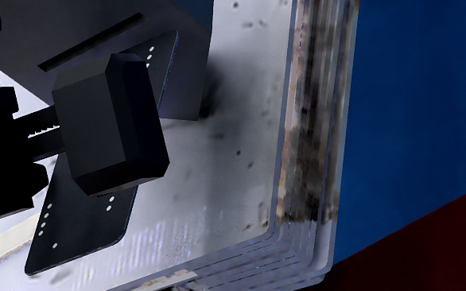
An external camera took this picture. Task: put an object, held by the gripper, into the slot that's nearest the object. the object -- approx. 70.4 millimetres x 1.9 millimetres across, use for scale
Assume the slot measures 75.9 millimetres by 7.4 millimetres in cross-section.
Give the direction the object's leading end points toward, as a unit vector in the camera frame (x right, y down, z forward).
[0.22, -0.78, 0.59]

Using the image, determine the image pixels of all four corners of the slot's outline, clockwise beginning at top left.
(36,65), (139,12), (148,19), (45,72)

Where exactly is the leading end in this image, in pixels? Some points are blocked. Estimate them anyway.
(132,47)

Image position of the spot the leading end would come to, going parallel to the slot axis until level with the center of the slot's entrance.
(132,37)

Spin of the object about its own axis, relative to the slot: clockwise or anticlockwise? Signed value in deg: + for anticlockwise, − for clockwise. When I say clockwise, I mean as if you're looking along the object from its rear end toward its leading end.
-0.3

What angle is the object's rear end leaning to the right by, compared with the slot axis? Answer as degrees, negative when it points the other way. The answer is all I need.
-8.7

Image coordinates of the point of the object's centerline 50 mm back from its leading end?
(112,116)

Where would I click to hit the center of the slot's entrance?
(91,42)

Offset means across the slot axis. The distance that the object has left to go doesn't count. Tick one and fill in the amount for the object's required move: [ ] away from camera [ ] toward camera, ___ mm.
Away from camera, 7.3 mm

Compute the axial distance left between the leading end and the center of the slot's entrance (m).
0.0070 m

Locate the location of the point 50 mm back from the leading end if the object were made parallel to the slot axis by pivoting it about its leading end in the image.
(126,121)

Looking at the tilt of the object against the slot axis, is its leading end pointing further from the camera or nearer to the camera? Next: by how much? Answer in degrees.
further, 2.6°

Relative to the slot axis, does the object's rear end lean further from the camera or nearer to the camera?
nearer
